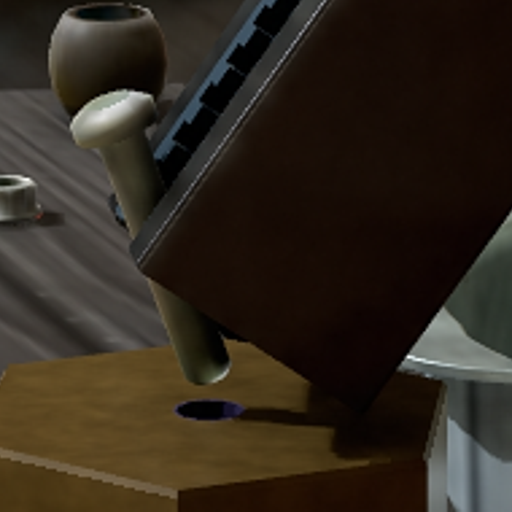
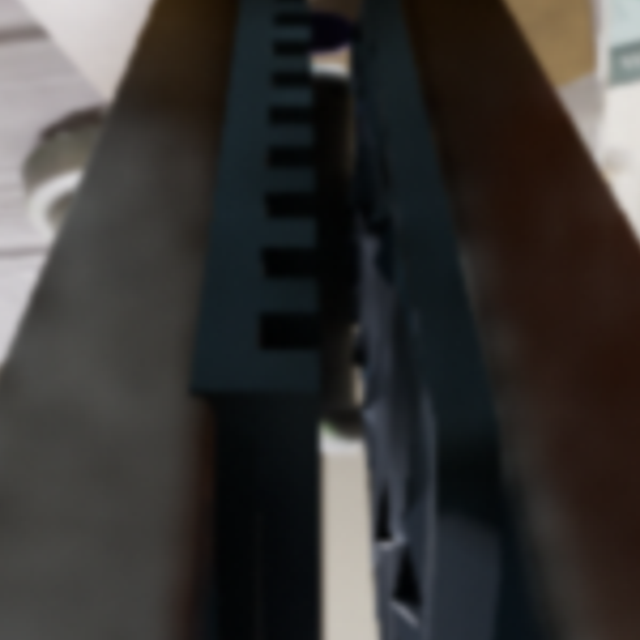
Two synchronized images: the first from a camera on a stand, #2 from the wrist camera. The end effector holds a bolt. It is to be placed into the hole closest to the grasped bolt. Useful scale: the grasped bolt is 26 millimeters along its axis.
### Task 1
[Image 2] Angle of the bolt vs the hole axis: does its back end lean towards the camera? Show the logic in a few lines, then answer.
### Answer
If it were straight, the bolt would be seen about 59° from end-on
It's seen about 79° from end-on
Its back end leans 79 - 59 = 20° away from the camera, so its leading end points towards the camera
So: no
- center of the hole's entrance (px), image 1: [209, 410]
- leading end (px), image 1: [210, 377]
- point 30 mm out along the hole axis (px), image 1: [207, 67]
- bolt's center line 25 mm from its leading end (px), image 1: [111, 112]
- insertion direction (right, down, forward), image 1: [0.02, 0.98, 0.19]
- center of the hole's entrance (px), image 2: [317, 33]
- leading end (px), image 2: [323, 68]
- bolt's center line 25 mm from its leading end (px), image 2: [327, 430]
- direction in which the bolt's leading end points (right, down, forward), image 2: [0.00, -0.98, 0.18]
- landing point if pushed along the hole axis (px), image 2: [322, 32]
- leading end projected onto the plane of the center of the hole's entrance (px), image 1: [211, 411]
